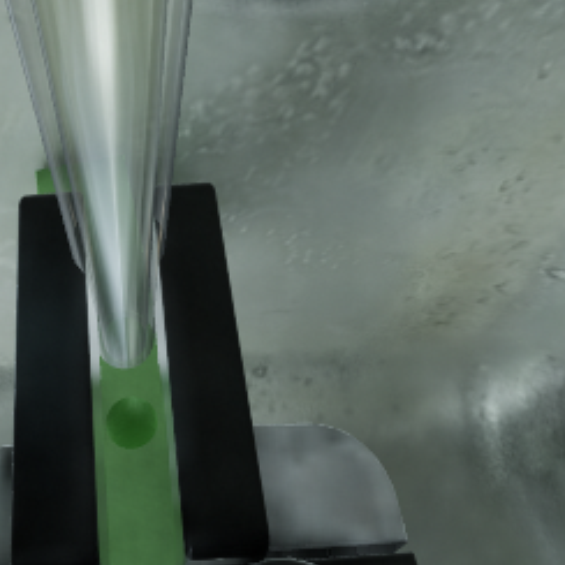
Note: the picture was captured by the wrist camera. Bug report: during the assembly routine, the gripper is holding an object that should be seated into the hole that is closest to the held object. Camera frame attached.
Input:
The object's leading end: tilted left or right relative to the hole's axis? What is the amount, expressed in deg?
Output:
Left, 1.0°
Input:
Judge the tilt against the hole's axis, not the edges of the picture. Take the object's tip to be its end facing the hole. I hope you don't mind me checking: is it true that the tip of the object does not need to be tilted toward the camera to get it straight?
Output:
No
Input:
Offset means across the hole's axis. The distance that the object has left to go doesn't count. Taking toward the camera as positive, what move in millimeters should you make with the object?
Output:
1.4 mm
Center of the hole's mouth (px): (131, 422)
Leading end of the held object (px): (124, 338)
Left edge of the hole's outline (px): (106, 428)
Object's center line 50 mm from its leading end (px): (118, 247)
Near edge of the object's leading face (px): (130, 368)
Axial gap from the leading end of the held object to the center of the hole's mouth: 34.0 mm
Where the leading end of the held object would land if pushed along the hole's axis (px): (139, 413)
